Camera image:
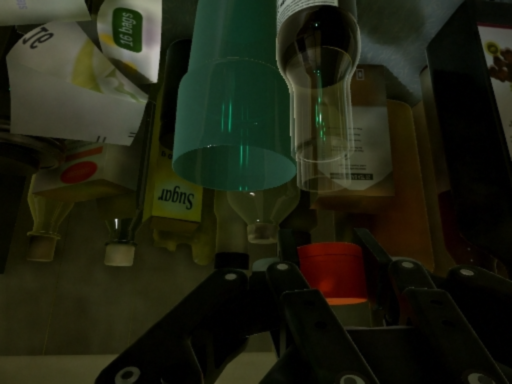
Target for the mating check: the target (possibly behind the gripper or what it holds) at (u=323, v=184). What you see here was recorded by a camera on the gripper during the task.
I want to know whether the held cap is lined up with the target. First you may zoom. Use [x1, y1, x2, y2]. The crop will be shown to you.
[220, 160, 430, 370]
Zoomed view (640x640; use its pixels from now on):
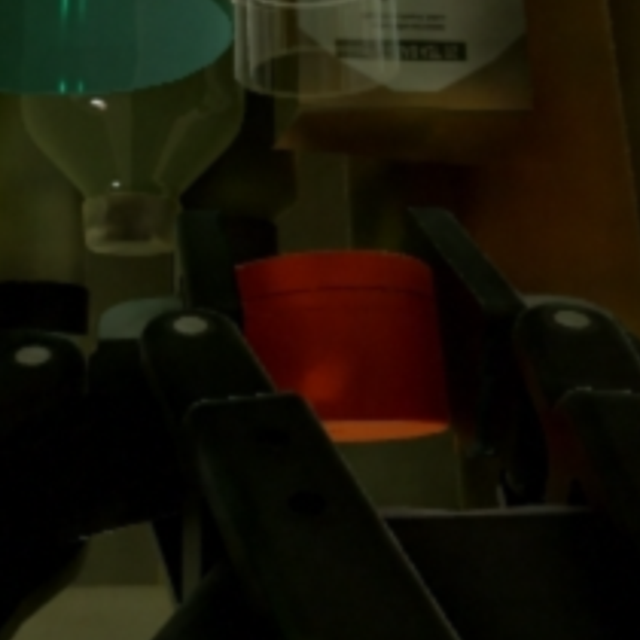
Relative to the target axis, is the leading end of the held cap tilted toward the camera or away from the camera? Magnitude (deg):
away, 5°
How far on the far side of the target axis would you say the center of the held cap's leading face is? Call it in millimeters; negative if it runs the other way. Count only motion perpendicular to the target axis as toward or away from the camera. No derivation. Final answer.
0
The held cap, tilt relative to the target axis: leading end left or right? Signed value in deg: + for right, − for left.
-3
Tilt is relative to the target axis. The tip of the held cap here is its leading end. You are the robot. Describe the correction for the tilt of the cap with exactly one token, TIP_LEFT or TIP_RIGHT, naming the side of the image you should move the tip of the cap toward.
TIP_RIGHT
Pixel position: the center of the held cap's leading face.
(322,277)
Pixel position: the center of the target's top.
(315,73)
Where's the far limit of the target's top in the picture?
(316,98)
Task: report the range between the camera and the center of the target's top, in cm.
17.0 cm
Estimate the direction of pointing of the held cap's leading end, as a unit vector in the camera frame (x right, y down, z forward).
[-0.01, -0.92, 0.40]
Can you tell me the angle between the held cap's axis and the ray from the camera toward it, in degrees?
77°
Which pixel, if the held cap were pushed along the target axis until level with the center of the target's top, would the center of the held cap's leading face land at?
(313,73)
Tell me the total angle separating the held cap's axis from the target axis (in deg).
6°
